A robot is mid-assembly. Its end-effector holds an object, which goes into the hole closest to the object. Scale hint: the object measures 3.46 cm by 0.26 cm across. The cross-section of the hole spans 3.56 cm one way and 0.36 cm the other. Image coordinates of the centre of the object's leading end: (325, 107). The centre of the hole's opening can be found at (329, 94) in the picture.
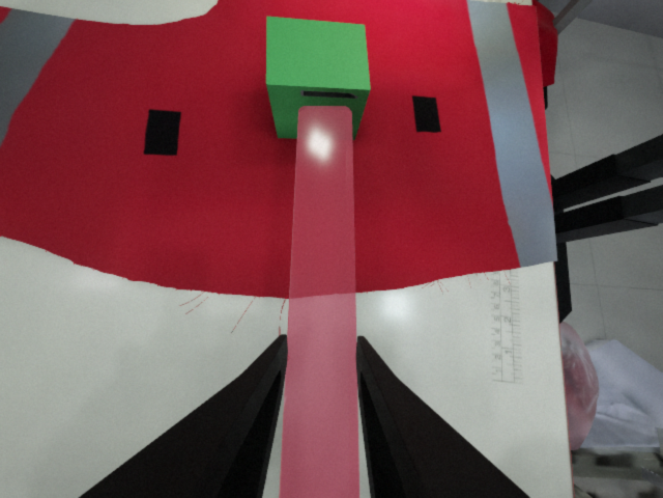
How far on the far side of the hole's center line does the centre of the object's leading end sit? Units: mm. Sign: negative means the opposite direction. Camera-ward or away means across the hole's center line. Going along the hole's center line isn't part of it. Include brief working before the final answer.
Leading end at (325, 107), hole at (329, 94)
Gap along the axis ≈ 13.9 mm
Pushed straight in, it lands at (324, 89)
Its miss has a component of 5.6 px toward the camera
Scale that way ≈ 1.34 px/mm
Offset = 5.6 / 1.34 = 4.2 mm
=> -4.2
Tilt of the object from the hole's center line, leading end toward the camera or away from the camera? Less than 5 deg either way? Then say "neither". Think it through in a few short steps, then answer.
If it were straight, the object would be seen about 46° from end-on
It's seen about 43° from end-on
Its tail end leans 46 - 43 = 3° toward the camera, so its leading end points away from the camera
=> neither
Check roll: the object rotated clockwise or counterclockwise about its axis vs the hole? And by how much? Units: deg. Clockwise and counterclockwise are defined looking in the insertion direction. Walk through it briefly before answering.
Across its leading end, its midline runs from (301, 107) to (349, 107)
Matched to the hole, that would run from (301, 105) to (349, 109)
So it's rolled about 6° counterclockwise
=> Counterclockwise, 6 deg
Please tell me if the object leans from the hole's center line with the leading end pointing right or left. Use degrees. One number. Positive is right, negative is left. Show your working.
Leading end at (325, 107)
50 mm back along its center line: (324, 176)
If it were straight, that would be at (328, 178)
The difference has a component of 4.1 px left
At about 1.65 px/mm, that's 4.1 / 1.65 = 2.5 mm
Its tail end leans asin(2.5 / 50) = 3° that way, so its leading end points right
=> 3
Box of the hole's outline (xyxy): [303, 90, 354, 98]
